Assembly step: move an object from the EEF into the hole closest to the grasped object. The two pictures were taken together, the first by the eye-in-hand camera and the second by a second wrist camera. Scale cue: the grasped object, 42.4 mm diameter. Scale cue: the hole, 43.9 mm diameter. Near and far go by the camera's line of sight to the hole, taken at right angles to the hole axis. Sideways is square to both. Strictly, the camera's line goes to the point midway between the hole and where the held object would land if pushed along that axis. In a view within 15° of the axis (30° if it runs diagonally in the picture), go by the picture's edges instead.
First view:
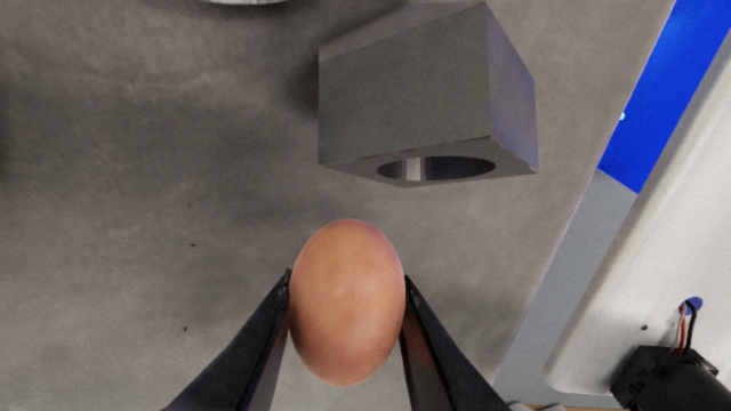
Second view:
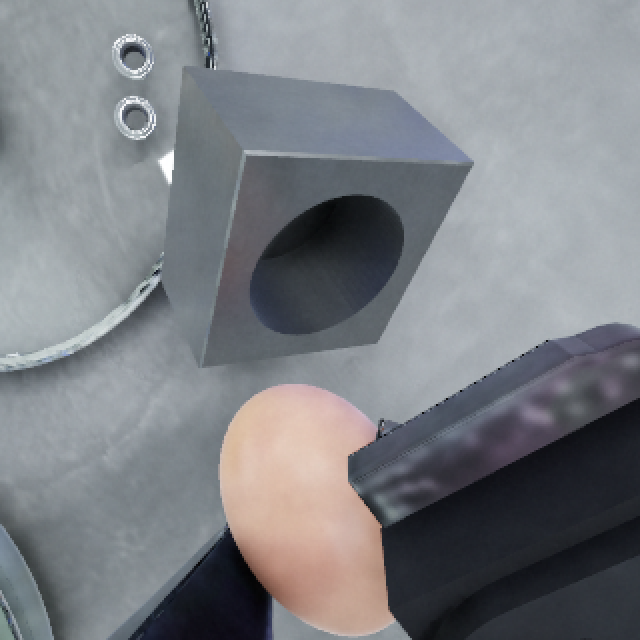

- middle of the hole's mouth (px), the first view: [434, 170]
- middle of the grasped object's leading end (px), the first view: [353, 219]
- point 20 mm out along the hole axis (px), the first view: [435, 223]
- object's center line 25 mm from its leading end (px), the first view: [347, 287]
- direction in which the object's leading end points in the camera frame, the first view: [0.08, -1.00, -0.06]
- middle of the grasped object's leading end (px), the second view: [264, 395]
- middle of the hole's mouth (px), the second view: [328, 272]
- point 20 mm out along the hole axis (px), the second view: [365, 325]
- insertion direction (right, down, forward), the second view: [-0.40, -0.76, 0.52]
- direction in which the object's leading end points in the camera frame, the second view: [-0.43, -0.83, 0.35]
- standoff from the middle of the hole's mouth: 18.5 mm
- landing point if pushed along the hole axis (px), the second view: [238, 344]
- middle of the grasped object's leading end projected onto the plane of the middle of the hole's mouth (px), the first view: [353, 168]
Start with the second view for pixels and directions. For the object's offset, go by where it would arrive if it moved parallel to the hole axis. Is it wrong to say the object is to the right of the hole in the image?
Yes
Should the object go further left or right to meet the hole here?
right
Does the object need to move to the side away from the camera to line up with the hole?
No
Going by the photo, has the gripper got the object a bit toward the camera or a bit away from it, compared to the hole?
A bit away from the camera, 5.6 mm.
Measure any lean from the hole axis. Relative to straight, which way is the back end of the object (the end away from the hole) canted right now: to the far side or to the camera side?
Far side
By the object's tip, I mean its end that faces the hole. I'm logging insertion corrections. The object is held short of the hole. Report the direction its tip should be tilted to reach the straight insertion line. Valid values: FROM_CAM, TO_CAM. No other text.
FROM_CAM
